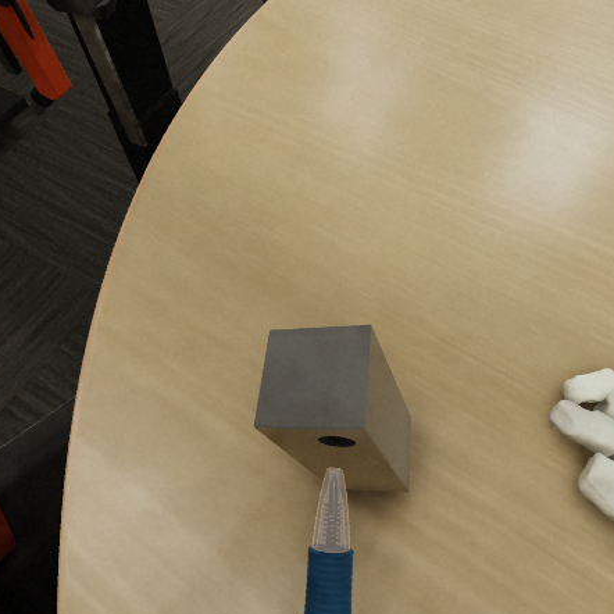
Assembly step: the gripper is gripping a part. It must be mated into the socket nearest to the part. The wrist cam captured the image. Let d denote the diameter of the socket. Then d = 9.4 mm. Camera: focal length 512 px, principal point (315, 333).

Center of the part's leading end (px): (334, 468)
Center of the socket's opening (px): (336, 441)
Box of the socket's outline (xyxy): [317, 436, 355, 447]
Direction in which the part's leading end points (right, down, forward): [0.04, -0.99, 0.15]
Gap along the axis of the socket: 6.5 mm
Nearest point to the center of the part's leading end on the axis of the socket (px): (334, 468)
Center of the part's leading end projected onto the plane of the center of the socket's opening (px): (337, 442)
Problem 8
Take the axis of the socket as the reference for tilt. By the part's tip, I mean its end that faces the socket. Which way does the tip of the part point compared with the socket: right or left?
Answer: Left
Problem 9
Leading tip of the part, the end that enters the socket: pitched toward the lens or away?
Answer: Toward the lens
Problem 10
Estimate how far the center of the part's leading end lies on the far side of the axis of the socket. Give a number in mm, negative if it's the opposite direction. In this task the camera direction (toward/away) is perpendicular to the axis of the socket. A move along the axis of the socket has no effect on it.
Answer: 0.3
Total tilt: 18.8°
